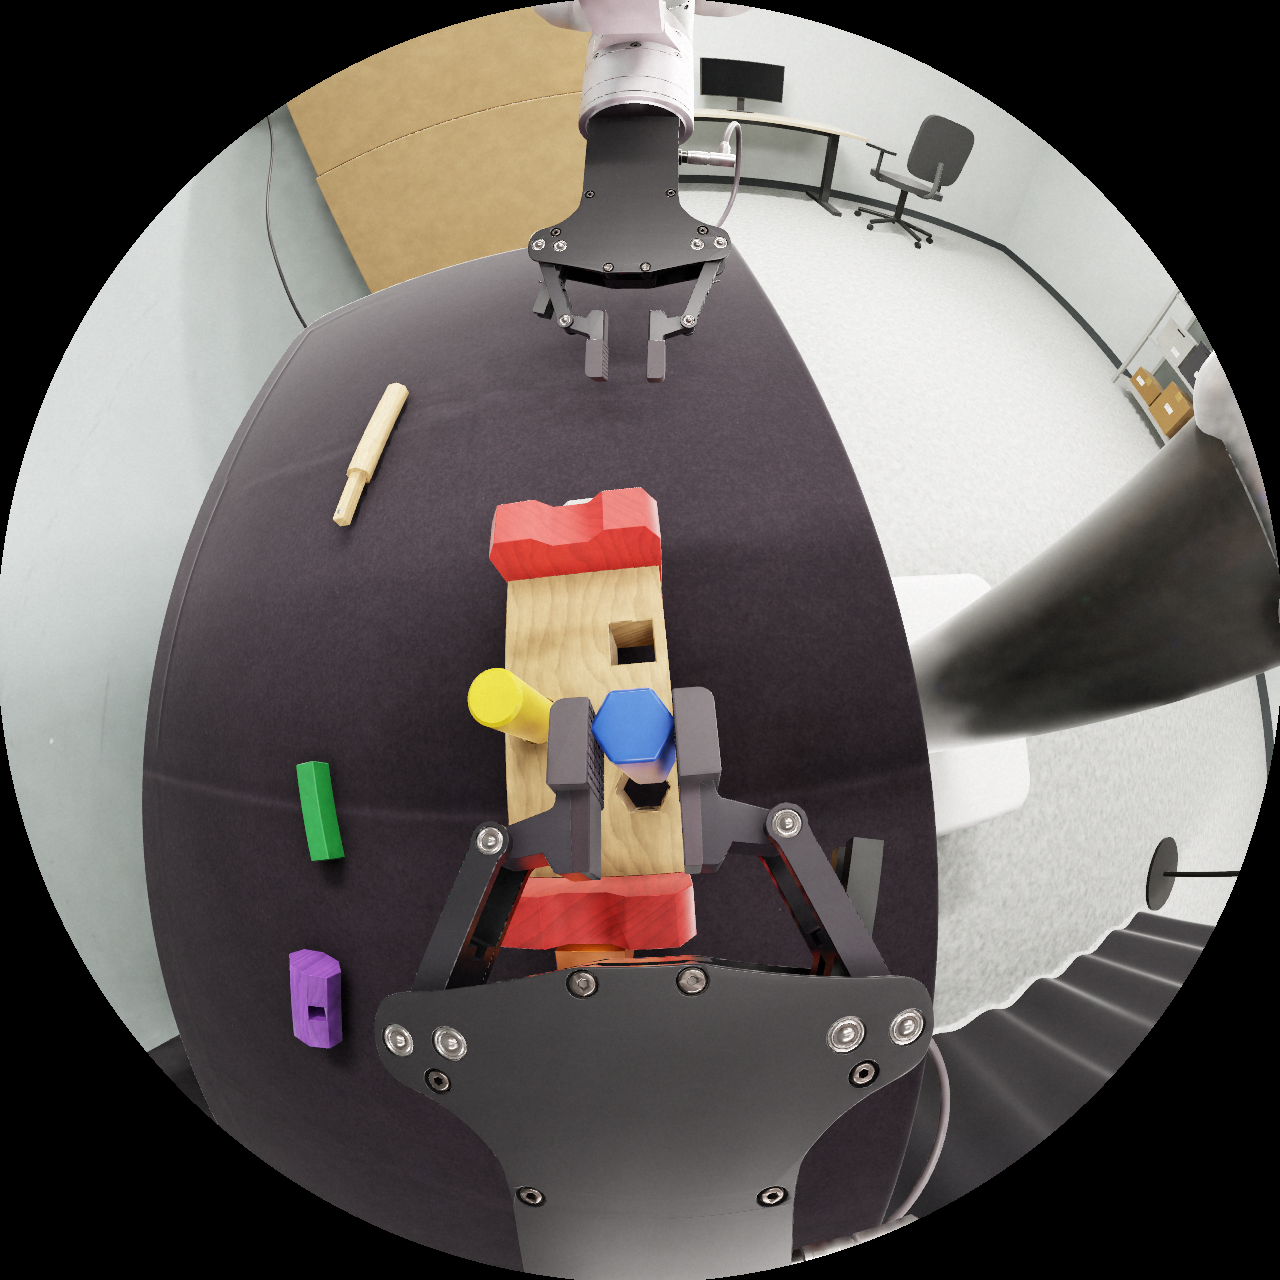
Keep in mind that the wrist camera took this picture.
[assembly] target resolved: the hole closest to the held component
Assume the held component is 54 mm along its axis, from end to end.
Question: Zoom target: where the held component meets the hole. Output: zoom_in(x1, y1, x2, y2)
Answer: zoom_in(550, 670, 740, 860)
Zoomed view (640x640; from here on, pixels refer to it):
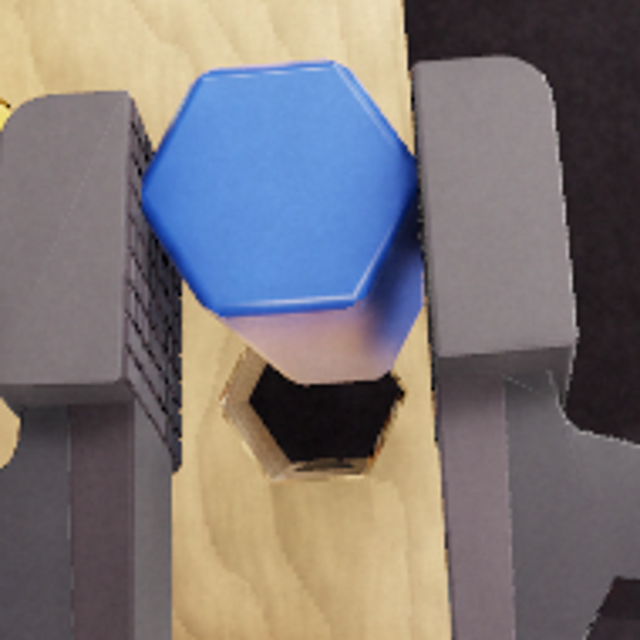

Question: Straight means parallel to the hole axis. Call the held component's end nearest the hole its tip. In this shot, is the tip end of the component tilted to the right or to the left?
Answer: It's tilted to the right.

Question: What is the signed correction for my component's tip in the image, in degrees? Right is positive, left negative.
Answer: -2°

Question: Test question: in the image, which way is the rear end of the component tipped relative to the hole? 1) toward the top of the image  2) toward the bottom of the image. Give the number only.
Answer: 1

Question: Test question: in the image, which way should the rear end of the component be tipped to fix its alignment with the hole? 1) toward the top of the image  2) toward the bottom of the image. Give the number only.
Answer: 2

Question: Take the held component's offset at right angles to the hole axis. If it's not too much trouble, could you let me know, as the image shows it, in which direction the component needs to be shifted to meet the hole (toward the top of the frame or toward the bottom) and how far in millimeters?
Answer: Toward the bottom of the frame, 9 mm

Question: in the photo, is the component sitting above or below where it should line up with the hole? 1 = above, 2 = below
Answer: 1
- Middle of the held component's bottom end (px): (334, 302)
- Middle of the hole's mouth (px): (313, 398)
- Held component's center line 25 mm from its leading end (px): (314, 261)
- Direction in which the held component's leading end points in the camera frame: [0.08, 0.39, 0.92]

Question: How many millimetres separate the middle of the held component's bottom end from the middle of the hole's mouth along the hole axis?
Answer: Can't tell exactly from nearly end-on: probably 3 to 19 mm. A side view would help.
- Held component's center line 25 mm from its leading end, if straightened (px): (323, 285)
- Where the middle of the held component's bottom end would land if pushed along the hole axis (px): (337, 306)
